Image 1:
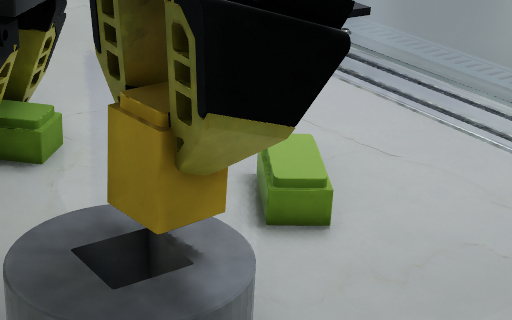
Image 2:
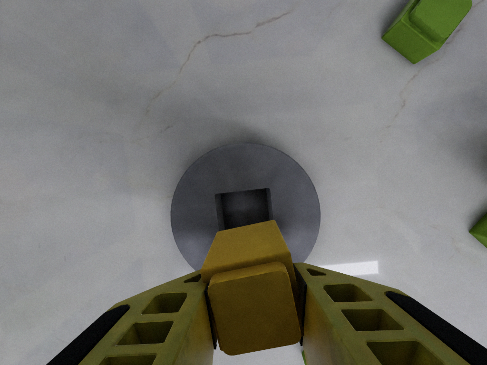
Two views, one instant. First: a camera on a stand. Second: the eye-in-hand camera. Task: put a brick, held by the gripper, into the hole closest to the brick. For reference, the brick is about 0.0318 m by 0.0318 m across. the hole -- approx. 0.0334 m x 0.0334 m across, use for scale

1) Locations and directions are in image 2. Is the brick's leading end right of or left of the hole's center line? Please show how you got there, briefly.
Leading end at (251, 253), hole at (245, 218)
Gap along the axis ≈ 15.4 mm
Pushed straight in, it lands at (251, 243)
Its miss has a component of 4.8 px right
Scale that way ≈ 1.65 px/mm
Offset = 4.8 / 1.65 = 2.9 mm
=> right
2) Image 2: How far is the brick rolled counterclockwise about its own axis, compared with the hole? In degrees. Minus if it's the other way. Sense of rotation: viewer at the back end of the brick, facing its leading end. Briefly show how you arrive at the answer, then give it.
Across its leading end, its midline runs from (222, 259) to (281, 247)
Matched to the hole, that would run from (222, 256) to (281, 250)
So it's rolled about 6° counterclockwise
=> +6
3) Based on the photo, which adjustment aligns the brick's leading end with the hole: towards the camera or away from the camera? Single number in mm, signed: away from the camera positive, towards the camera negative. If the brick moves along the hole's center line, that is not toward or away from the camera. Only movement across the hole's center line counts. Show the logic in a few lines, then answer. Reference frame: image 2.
Image 2: leading end at (251, 253), hole at (245, 218)
Image 1: leading end at (166, 206), hole at (131, 256)
Let g be the gap along the axis, d the offset away from image 2's camera, and s the offset to the right in image 2
s ≈ 2.9 mm
In image 2 it looks 18.7 mm out along the axis: 0.25 g + 0.97 d - 0.04 s = 18.7
In image 1 it looks 18.0 mm out along the axis: 0.87 g + 0.21 d + 0.45 s = 18.0
Solving: g = 15.5 mm, d = 15.4 mm
=> -15.4
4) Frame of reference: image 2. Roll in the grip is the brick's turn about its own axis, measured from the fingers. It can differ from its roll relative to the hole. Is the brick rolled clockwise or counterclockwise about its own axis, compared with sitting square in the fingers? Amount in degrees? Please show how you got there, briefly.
Across its leading end, its midline runs from (222, 259) to (281, 247)
Square in the fingers, that would run from (222, 254) to (281, 252)
So it's rolled about 10° counterclockwise
=> 10 degrees counterclockwise
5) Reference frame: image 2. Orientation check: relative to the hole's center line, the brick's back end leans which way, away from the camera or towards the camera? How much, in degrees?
1 degree away
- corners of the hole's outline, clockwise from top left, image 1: (69, 249), (148, 227), (195, 263), (112, 290)
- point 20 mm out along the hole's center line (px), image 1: (131, 207)
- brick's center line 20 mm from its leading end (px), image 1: (168, 157)
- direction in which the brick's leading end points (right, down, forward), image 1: [-0.07, 0.92, 0.39]
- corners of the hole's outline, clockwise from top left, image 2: (214, 193), (269, 187), (275, 242), (221, 247)
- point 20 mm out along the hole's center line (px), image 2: (245, 228)
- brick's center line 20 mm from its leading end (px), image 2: (252, 274)
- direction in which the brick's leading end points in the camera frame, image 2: [0.02, -0.10, 0.99]
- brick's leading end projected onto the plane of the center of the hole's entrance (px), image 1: (166, 243)
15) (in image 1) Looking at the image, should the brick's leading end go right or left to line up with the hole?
left
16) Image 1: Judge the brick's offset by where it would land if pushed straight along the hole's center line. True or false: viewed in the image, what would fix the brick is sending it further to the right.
False
